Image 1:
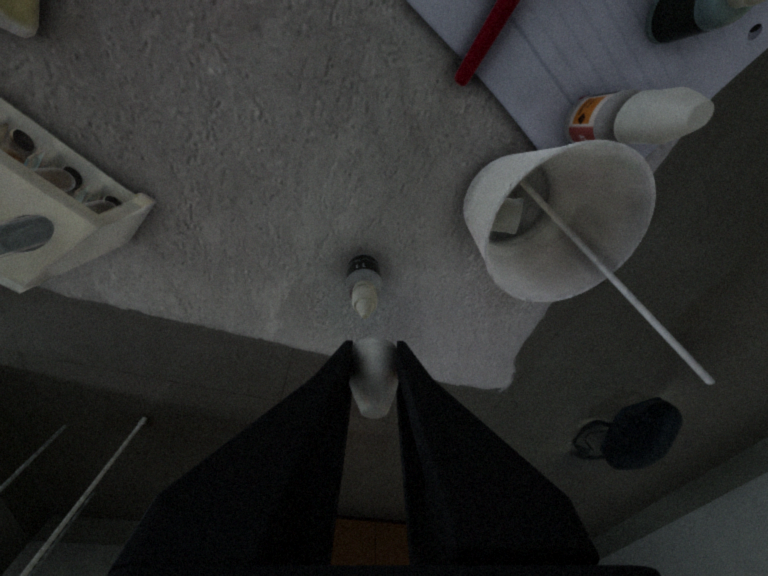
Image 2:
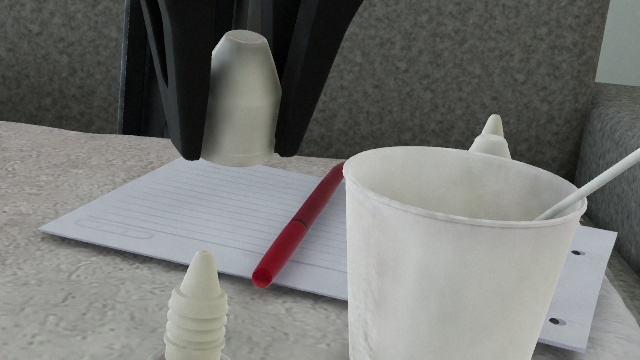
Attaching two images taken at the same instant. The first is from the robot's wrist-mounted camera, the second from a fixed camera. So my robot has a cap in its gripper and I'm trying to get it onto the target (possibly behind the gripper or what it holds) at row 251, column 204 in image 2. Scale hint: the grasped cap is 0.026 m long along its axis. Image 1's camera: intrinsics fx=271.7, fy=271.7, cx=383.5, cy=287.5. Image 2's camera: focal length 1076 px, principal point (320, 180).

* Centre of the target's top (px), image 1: (365, 316)
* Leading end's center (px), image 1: (373, 351)
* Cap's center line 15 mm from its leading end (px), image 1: (374, 385)
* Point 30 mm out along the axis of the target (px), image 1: (364, 361)
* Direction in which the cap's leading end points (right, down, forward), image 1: [-0.04, -0.68, 0.73]
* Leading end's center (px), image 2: (229, 145)
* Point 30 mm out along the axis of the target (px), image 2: (215, 122)
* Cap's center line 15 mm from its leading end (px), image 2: (239, 83)
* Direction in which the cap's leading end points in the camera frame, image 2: [-0.17, 0.86, 0.49]
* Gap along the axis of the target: 25 mm
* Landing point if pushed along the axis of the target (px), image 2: (220, 251)
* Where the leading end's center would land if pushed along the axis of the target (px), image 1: (372, 315)
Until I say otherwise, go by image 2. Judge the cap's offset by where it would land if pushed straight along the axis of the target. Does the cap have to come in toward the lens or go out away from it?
in
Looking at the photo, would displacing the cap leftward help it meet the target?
Yes
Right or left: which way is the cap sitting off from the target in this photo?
right
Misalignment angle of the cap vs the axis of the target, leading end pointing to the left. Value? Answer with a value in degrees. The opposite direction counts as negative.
3
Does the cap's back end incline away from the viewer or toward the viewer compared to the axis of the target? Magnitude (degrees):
13 deg toward
